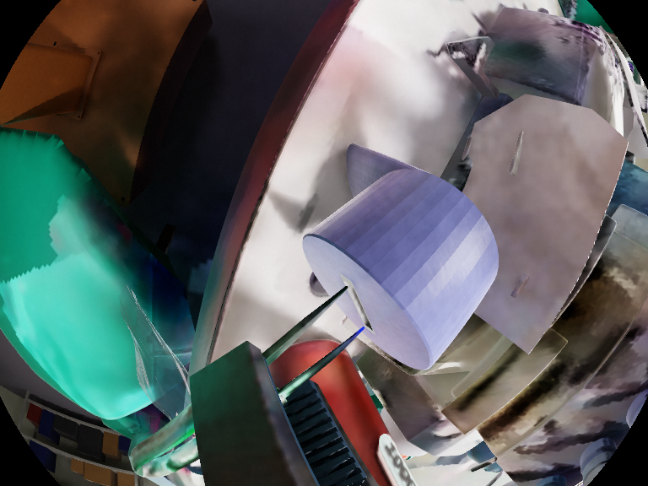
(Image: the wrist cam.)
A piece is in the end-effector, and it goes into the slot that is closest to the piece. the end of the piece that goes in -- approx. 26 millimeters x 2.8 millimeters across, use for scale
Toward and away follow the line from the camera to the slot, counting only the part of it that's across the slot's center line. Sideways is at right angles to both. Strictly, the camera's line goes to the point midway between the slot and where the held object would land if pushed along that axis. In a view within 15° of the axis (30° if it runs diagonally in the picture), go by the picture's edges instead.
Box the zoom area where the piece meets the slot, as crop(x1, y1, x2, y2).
crop(140, 206, 420, 486)
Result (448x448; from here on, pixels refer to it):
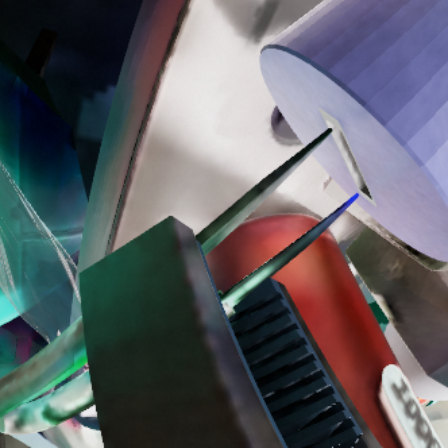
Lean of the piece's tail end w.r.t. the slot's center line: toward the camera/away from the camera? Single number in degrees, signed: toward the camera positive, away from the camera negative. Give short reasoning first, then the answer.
If it were straight, the piece would be seen about 77° from end-on
It's seen about 78° from end-on
Its tail end leans 78 - 77 = 1° away from the camera, so its leading end points toward the camera
Answer: -1
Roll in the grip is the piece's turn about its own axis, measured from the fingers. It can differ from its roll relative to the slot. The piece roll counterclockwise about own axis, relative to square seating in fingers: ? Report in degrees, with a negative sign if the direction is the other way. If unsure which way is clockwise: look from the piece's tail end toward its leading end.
-1
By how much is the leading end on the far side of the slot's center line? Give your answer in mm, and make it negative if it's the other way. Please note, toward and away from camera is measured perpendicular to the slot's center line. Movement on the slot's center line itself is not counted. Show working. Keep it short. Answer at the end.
Leading end at [349, 162], slot at [351, 164]
Gap along the axis ≈ 1.3 mm
Pushed straight in, it lands at [353, 158]
Its miss has a component of 5.0 px toward the camera
Scale that way ≈ 1.08 px/mm
Offset = 5.0 / 1.08 = 4.6 mm
Answer: -4.6
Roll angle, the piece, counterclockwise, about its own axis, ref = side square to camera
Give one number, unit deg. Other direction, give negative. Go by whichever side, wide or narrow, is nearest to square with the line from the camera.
34
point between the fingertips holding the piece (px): [195, 288]
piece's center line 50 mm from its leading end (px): [167, 313]
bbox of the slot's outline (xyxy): [324, 118, 373, 200]
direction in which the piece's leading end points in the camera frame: [0.75, -0.61, 0.27]
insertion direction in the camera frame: [0.75, -0.60, 0.29]
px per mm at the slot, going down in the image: 4.5
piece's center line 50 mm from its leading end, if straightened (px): [165, 313]
